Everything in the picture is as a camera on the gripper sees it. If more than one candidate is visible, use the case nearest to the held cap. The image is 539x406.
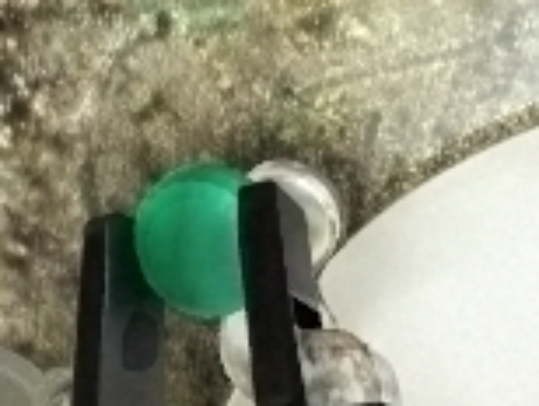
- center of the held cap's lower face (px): (211, 233)
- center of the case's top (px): (280, 227)
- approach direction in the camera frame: [0.34, -0.08, 0.94]
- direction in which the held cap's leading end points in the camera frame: [0.31, -0.10, 0.95]
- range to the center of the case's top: 15.4 cm
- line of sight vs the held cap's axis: 28°
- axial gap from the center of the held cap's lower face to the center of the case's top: 21.8 mm
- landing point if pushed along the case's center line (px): (240, 202)
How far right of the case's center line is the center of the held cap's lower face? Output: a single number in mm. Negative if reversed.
-10.5
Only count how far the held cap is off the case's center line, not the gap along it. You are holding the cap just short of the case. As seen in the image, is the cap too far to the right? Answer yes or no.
No
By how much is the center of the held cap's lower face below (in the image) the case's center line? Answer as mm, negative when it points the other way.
-4.9
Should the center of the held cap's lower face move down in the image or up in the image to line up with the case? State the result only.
down
